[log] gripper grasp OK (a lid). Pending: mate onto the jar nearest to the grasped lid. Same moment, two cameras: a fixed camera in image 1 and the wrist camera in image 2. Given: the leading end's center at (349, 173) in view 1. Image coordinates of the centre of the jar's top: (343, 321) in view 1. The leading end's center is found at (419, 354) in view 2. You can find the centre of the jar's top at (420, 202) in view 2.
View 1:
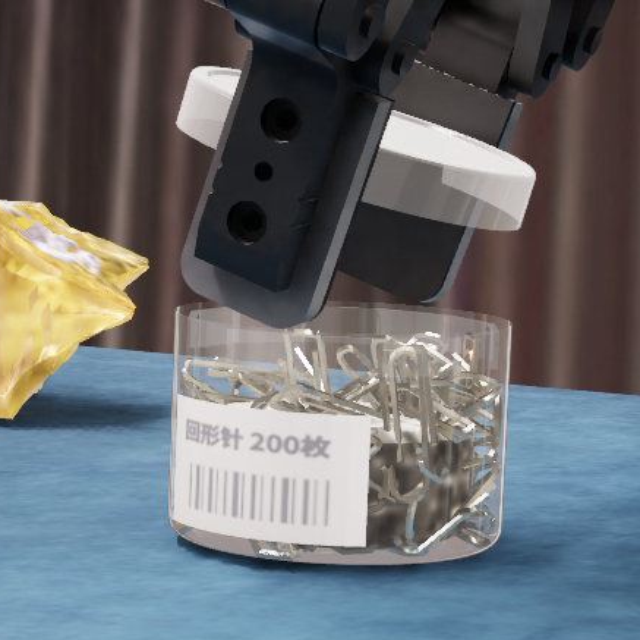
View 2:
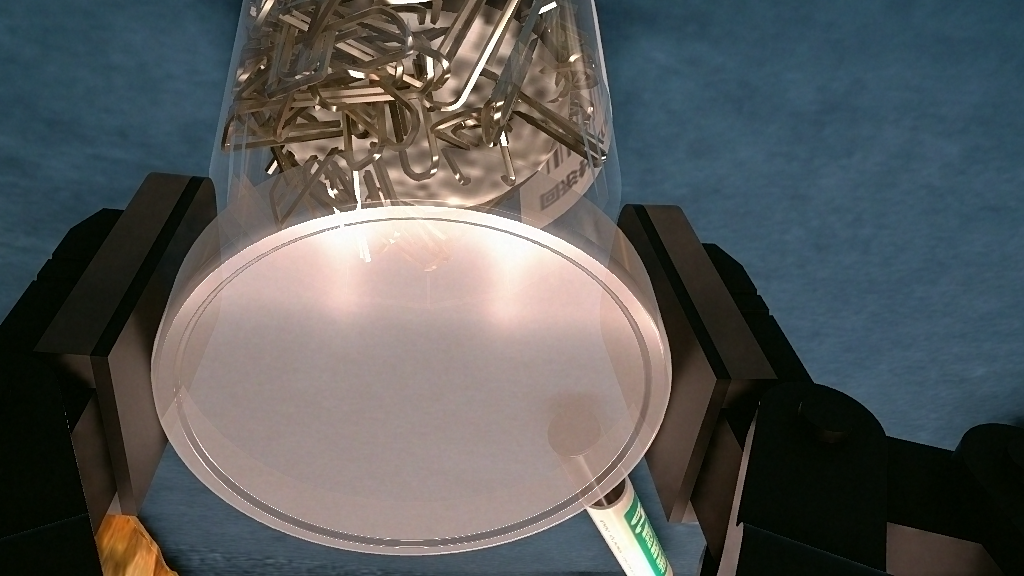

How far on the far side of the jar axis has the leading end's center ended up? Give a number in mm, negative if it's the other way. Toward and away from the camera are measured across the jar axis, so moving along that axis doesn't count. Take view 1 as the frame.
0
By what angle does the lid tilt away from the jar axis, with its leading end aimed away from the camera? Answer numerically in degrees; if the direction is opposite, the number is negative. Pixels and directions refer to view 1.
4
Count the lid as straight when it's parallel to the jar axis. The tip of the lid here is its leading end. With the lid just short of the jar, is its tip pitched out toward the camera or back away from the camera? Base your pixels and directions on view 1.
Back away from the camera
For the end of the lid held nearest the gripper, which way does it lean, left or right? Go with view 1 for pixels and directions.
right
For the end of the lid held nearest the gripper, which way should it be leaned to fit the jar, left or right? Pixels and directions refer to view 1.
left
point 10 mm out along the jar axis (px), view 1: (346, 259)
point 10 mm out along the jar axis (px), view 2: (419, 262)
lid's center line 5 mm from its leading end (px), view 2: (418, 384)
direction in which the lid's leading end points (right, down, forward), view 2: [-0.07, -0.64, 0.77]
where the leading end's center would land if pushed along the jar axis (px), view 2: (421, 203)
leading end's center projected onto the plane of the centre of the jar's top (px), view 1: (342, 321)
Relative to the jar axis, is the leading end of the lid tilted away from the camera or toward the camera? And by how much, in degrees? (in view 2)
away, 15 degrees
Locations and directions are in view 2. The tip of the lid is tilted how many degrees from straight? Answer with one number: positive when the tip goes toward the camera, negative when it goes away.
-15°
